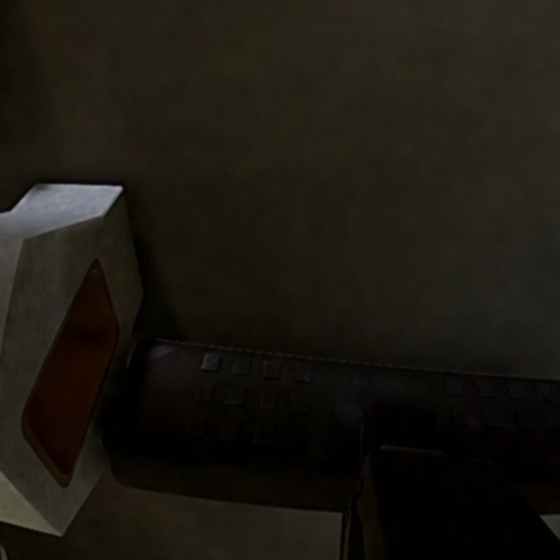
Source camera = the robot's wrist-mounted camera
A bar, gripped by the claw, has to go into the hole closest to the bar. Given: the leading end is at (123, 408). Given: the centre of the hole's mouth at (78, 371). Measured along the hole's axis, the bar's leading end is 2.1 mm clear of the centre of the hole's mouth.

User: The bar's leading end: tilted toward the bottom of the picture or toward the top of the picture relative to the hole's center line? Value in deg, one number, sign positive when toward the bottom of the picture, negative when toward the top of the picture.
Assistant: -1
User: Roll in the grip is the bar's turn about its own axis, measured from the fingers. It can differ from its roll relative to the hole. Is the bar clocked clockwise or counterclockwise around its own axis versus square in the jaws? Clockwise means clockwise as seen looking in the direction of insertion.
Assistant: Counterclockwise
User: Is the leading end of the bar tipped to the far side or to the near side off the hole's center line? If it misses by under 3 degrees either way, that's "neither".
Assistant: Near side
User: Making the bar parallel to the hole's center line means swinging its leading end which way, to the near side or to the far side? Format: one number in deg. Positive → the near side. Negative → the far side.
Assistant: -4
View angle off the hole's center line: 65 degrees
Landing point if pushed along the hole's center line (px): (117, 407)
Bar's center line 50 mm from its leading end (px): (276, 428)
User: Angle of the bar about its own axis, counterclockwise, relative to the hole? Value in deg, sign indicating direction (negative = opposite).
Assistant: -8
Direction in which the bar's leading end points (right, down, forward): [-0.99, -0.12, -0.11]
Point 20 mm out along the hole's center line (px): (147, 380)
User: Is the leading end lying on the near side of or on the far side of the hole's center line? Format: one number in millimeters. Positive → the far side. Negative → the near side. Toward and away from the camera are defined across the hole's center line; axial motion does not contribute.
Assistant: 33.5
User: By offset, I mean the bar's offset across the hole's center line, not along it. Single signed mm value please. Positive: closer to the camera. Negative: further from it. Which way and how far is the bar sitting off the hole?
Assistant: -33.5
